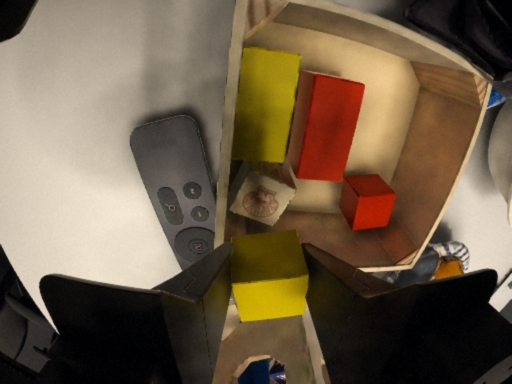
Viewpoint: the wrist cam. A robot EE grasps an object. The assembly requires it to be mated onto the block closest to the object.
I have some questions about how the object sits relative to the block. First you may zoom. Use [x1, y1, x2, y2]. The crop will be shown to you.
[130, 160, 340, 370]
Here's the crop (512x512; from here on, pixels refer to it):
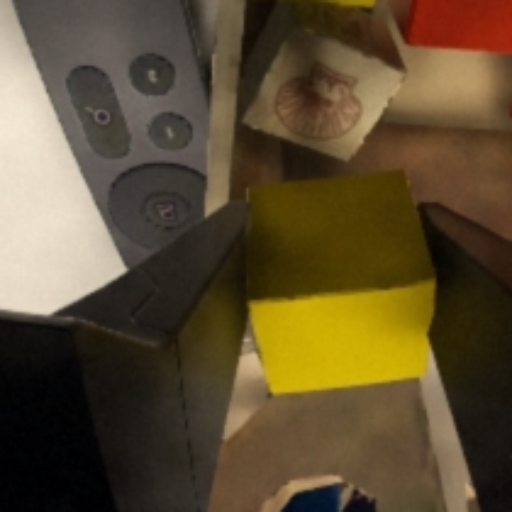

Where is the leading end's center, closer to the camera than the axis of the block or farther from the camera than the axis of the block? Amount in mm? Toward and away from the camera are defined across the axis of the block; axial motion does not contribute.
8.9 mm farther

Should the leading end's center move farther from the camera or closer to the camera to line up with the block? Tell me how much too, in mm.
8.9 mm closer

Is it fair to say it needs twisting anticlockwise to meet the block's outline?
No

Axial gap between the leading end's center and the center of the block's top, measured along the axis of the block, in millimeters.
33.7 mm

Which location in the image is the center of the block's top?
(323, 99)

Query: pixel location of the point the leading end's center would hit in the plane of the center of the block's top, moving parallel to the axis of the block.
(317, 131)

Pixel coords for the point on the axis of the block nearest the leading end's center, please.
(339, 196)

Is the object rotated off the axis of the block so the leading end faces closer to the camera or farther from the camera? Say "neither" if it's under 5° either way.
neither

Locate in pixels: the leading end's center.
(330, 231)

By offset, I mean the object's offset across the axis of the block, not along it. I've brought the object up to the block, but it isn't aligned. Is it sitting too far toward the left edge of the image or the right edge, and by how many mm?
The left edge, 2.7 mm

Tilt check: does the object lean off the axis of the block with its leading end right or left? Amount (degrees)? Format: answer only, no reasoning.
1° left

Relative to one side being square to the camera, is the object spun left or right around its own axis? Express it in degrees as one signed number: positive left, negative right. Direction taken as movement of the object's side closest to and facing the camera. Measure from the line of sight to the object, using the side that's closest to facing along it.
-3

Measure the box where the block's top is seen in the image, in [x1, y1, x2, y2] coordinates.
[239, 23, 410, 164]

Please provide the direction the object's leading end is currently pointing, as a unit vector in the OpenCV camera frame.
[-0.07, -0.52, 0.85]

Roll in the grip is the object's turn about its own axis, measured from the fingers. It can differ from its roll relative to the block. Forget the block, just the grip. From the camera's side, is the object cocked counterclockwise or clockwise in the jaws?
counterclockwise

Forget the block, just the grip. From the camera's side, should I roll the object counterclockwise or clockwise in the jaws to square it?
clockwise

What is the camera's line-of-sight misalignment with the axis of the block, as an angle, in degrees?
33

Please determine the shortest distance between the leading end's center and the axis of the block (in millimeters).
9.3

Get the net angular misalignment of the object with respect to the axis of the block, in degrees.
1
